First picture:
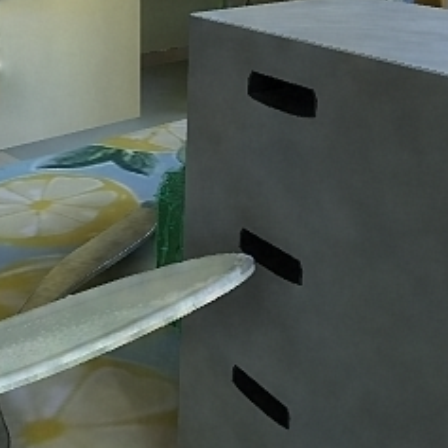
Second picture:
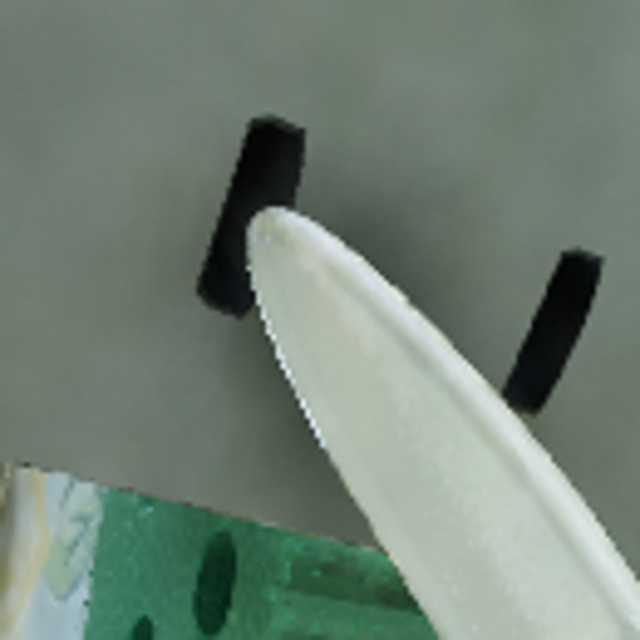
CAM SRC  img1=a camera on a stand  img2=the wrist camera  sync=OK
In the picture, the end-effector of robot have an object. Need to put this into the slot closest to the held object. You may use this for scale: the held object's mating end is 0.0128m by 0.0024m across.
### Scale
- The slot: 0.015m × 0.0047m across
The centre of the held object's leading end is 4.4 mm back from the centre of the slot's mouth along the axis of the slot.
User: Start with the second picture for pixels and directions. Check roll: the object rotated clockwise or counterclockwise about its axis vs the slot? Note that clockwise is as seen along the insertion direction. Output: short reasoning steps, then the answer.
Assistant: Across its leading end, its midline runs from [243, 242] to [271, 197]
Matched to the slot, that would run from [247, 243] to [268, 195]
So it's rolled about 8° clockwise
Final answer: Clockwise
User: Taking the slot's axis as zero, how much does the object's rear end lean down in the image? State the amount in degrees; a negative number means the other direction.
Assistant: 17
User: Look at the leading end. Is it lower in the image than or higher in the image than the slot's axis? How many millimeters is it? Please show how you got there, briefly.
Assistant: Leading end at [257, 219], slot at [253, 219]
Gap along the axis ≈ 4.4 mm
Pushed straight in, it lands at [244, 201]
Its miss has a component of 19.6 px up in the image
Scale that way ≈ 12.97 px/mm
Offset = 19.6 / 12.97 = 1.5 mm
Final answer: Higher, 1.5 mm
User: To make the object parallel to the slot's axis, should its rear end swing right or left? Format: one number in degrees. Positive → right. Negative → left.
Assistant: -7
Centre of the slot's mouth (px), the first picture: [269, 256]
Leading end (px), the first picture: [252, 258]
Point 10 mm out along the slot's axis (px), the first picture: [220, 269]
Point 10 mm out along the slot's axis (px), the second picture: [284, 264]
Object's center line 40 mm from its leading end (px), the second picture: [507, 572]
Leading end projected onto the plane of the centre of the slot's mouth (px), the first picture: [273, 253]
